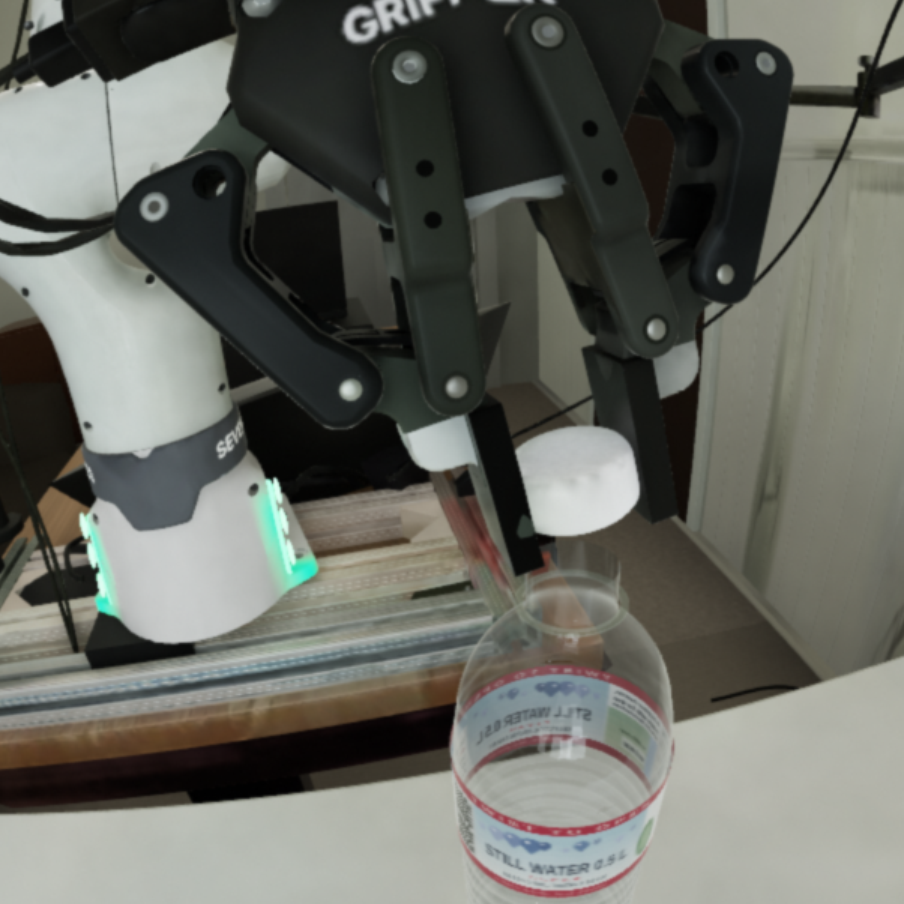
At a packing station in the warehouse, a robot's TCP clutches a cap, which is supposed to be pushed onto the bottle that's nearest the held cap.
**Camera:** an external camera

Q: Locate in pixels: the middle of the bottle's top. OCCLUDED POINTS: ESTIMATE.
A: (572, 564)

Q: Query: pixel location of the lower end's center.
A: (576, 498)

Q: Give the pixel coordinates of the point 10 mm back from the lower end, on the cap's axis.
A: (568, 459)

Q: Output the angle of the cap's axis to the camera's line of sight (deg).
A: 58

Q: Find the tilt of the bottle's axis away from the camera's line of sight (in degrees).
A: 58

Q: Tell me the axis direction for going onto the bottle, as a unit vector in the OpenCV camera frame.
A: [0.03, 0.87, 0.49]

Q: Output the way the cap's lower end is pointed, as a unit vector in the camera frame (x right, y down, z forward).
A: [0.24, 0.80, 0.55]

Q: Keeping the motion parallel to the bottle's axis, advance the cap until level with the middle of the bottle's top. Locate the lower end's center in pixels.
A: (574, 564)

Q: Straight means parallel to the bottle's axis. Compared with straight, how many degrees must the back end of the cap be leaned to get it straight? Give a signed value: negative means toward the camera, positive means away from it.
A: +7°

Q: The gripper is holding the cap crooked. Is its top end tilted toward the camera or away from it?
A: toward

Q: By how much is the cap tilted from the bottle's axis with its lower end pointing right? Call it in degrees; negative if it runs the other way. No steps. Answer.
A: +11

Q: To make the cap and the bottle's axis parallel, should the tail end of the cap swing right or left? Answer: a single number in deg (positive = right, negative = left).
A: +11

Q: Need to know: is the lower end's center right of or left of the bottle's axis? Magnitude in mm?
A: 0 mm
